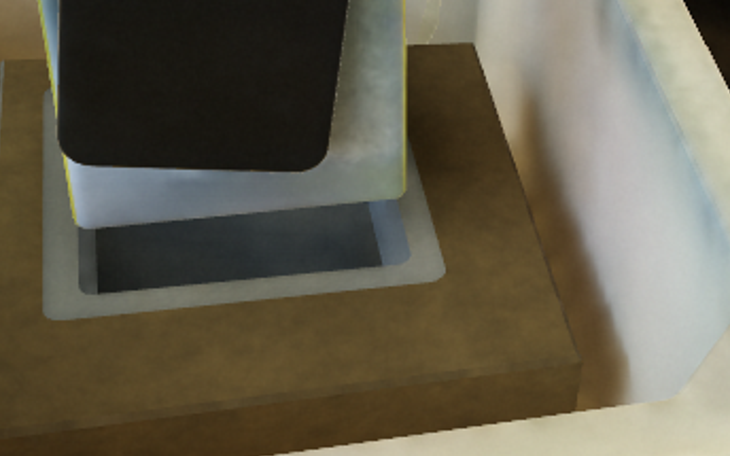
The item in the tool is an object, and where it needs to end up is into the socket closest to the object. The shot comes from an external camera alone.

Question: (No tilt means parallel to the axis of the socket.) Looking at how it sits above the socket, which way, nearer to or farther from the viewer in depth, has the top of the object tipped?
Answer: Away from the viewer
